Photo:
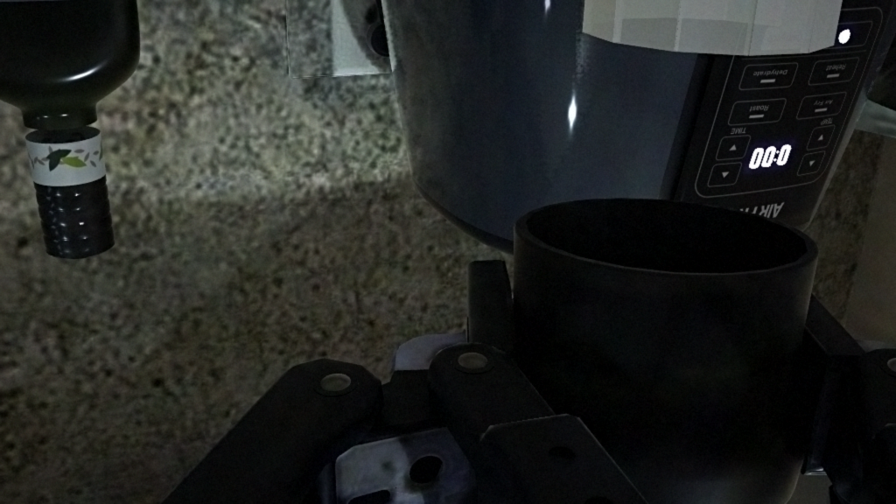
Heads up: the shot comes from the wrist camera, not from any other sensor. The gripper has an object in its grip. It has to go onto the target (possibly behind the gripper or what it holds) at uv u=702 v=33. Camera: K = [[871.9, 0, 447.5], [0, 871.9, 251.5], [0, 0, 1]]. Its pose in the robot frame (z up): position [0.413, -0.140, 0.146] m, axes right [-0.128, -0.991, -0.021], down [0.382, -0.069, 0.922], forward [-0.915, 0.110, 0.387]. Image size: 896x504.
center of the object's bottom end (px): [662, 229]
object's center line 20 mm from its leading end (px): [651, 346]
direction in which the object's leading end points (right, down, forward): [0.02, -0.96, -0.29]
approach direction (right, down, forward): [0.02, -0.92, -0.39]
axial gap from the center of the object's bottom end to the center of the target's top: 27.0 mm
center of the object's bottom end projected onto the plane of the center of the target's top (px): [683, 57]
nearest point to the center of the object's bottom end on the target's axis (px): [682, 183]
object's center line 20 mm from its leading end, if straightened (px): [648, 340]
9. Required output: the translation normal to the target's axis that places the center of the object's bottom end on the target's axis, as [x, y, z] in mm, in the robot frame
[-24.6, -6.0, 0.0]
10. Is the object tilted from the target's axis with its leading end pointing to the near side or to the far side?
far side
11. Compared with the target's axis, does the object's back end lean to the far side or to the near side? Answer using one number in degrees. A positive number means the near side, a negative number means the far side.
6
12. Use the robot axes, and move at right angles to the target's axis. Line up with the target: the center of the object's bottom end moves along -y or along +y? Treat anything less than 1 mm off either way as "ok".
-y
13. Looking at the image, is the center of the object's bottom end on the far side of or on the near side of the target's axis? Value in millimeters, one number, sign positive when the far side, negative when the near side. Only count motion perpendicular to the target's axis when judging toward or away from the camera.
-25.2
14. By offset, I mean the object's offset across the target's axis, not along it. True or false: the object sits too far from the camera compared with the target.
False
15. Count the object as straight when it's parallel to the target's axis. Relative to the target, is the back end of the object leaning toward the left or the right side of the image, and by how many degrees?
Toward the right side, 2 degrees
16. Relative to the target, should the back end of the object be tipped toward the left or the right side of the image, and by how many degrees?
Toward the left side, 2 degrees
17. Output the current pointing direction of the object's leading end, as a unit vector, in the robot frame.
[-0.10, 0.01, -0.99]
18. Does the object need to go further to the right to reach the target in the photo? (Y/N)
Y
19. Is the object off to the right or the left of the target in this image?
The left
